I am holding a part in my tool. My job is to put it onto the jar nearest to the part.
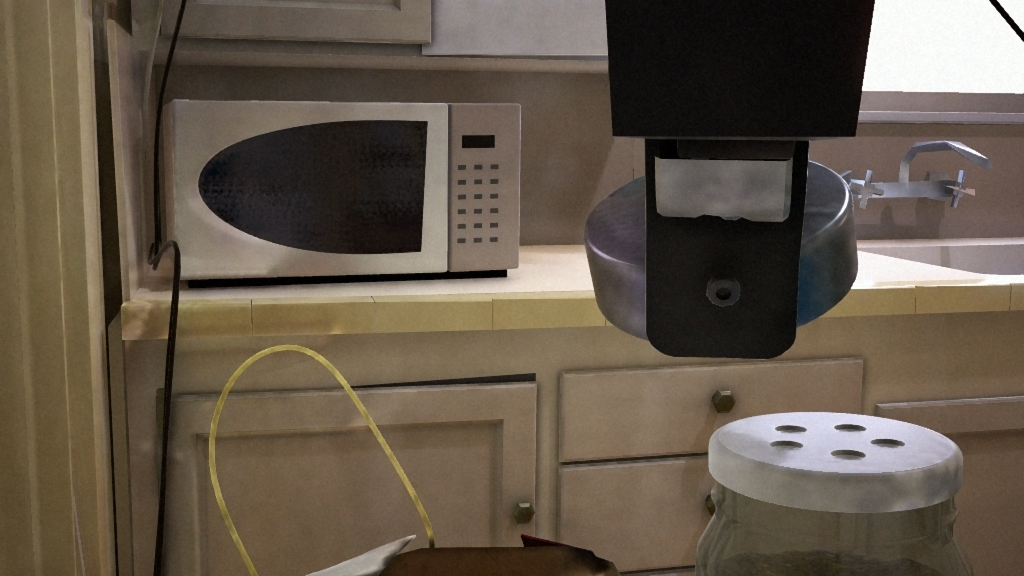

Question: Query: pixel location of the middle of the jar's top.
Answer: [832, 439]
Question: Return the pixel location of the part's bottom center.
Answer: [723, 279]
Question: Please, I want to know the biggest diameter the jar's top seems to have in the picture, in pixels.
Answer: 254
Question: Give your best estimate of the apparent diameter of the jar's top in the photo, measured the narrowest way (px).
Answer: 64
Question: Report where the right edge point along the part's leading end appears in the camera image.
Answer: [858, 267]
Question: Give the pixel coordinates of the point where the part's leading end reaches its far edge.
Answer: [723, 222]
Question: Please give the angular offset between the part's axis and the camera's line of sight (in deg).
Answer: 62
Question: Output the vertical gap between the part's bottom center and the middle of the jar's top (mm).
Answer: 24
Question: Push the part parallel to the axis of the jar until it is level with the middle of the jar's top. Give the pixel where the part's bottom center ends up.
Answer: [723, 412]
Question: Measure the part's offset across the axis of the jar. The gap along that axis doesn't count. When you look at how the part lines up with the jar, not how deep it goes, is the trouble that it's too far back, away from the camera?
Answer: Yes
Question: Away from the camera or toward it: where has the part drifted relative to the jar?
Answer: Away from it
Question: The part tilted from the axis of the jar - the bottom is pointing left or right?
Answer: Right
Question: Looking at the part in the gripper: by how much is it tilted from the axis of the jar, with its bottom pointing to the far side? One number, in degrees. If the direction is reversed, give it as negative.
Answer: 22
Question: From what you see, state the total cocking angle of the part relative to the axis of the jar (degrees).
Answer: 23
